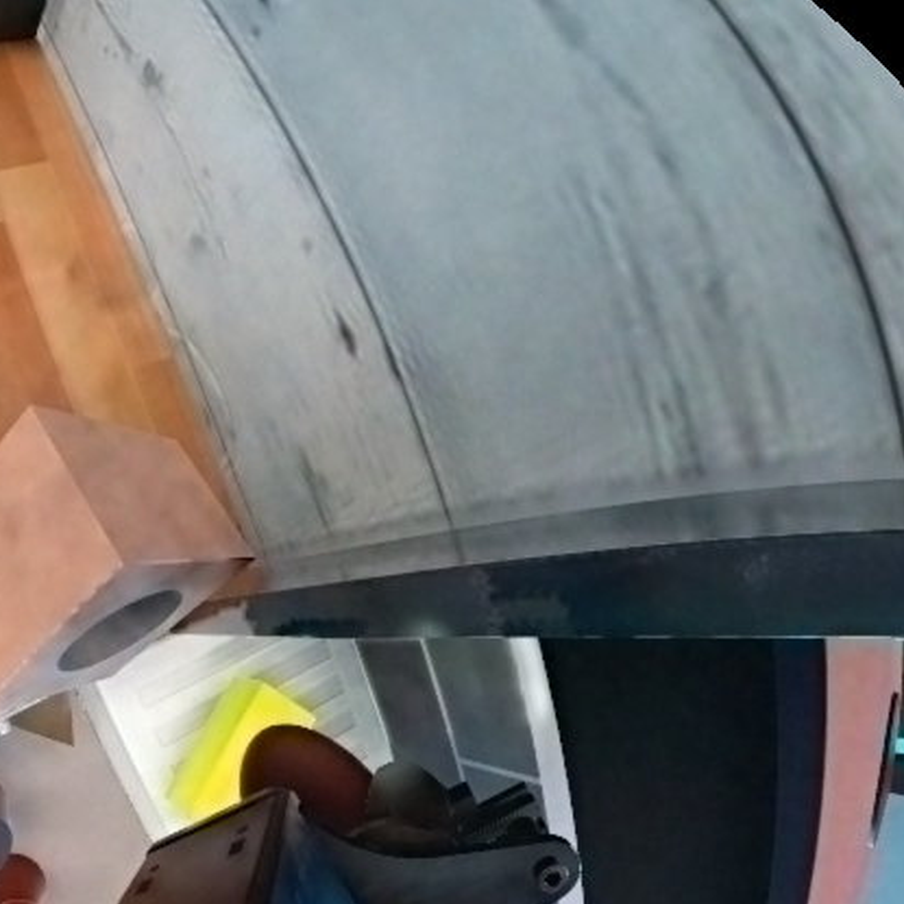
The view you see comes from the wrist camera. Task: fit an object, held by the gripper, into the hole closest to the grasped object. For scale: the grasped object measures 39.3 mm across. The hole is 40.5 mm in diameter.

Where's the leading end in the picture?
[261, 729]
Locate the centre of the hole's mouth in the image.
[121, 632]
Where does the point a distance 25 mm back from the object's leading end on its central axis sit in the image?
[311, 808]
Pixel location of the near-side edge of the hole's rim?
[106, 616]
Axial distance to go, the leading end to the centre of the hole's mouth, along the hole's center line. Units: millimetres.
43.5 mm
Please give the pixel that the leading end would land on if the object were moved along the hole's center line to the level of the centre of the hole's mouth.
[177, 596]
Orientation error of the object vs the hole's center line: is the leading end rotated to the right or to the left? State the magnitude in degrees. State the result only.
0 degrees
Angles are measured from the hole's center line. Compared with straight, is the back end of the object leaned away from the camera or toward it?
Toward the camera
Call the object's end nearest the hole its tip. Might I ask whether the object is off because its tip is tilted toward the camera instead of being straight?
No
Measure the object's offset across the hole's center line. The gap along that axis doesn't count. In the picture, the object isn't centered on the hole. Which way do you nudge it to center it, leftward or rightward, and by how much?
Leftward, 18.7 mm
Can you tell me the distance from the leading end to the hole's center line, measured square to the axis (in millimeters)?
18.7 mm
